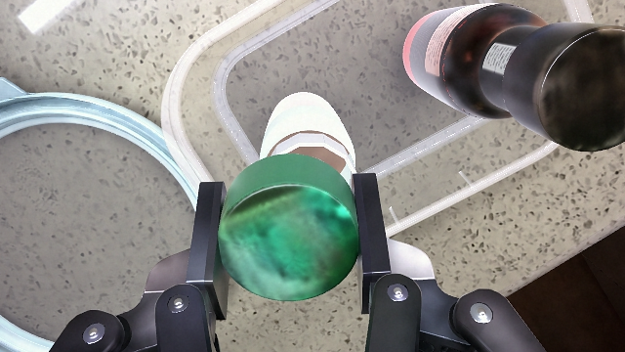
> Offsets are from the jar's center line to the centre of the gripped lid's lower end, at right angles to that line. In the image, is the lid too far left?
Yes

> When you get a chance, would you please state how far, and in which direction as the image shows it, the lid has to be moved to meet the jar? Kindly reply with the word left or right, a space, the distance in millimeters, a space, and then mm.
right 7.3 mm

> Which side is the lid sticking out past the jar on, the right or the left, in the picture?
left

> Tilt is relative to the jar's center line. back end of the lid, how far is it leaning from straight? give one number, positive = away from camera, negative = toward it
+11°

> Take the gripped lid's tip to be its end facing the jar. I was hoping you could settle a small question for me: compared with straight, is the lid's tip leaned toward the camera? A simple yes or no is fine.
Yes

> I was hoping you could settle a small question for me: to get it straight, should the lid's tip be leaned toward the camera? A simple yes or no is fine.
No

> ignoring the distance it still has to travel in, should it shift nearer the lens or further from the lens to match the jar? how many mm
further from the lens, 2.5 mm
